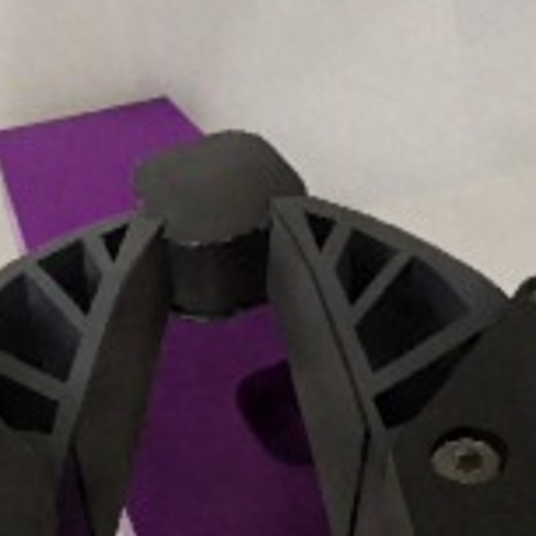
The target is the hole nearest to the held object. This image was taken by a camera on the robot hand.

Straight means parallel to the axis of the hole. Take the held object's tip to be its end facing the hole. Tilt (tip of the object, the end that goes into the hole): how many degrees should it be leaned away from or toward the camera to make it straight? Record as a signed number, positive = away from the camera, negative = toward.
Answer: -9°
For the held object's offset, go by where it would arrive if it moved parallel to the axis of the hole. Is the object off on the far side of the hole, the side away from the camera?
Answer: Yes
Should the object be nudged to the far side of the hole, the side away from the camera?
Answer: No
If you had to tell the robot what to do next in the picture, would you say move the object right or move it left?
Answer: I'd say move it right.
